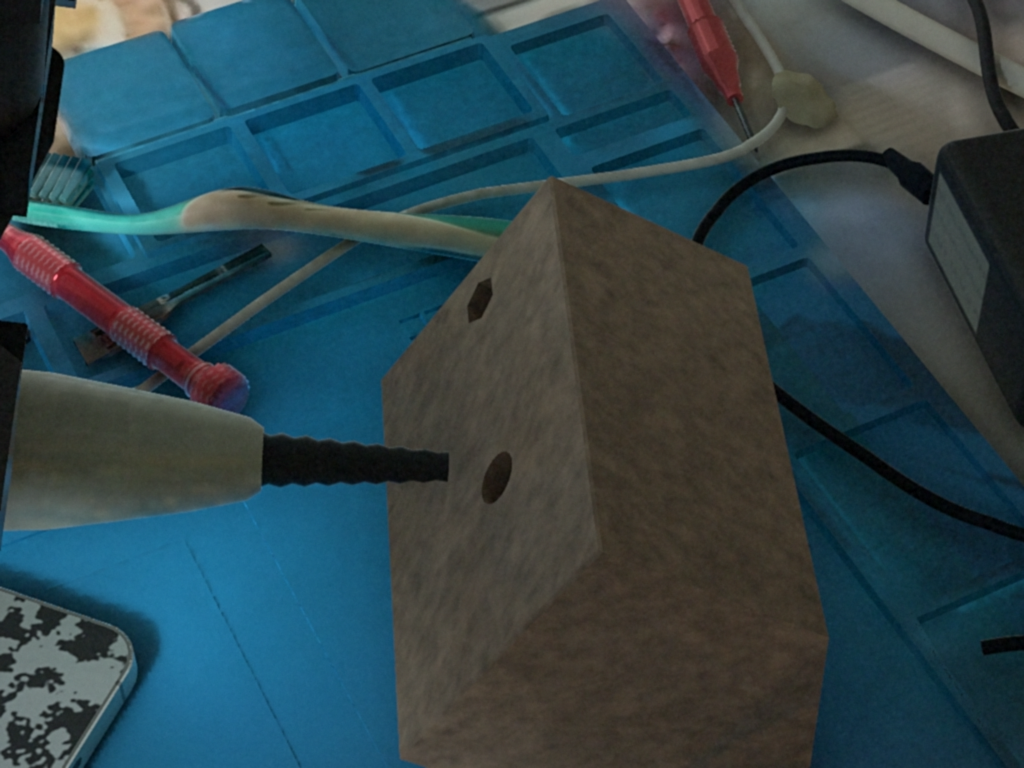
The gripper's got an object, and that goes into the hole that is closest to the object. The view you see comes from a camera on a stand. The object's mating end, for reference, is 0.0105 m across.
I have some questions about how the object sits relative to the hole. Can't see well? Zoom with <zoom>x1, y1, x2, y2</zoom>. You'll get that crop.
<zoom>240, 280, 520, 560</zoom>
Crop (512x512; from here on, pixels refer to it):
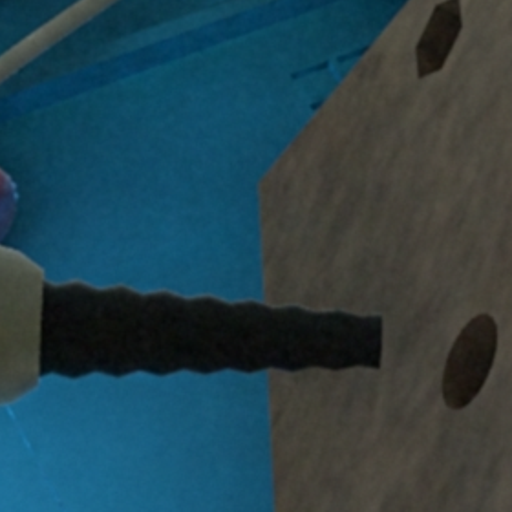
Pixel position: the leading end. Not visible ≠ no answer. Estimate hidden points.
(380, 341)
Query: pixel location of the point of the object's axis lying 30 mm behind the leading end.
(112, 331)
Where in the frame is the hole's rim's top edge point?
(488, 313)
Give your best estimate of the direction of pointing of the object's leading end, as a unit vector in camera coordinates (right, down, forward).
[1.00, 0.04, 0.09]
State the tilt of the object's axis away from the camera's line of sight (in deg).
86°
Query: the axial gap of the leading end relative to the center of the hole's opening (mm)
7 mm
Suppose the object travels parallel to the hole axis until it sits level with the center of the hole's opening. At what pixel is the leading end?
(433, 362)
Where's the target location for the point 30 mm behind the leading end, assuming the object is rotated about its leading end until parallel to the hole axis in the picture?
(148, 252)
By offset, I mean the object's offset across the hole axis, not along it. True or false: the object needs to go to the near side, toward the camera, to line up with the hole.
True
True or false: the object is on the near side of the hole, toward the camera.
False
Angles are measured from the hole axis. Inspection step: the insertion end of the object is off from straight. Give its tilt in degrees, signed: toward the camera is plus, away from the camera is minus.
21°
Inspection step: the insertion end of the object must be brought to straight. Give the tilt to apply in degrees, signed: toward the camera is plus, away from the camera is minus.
-21°
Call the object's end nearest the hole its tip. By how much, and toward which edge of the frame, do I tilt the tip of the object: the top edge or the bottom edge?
19° toward the bottom edge
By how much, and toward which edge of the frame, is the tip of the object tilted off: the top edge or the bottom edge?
19° toward the top edge
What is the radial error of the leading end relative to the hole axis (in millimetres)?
9 mm
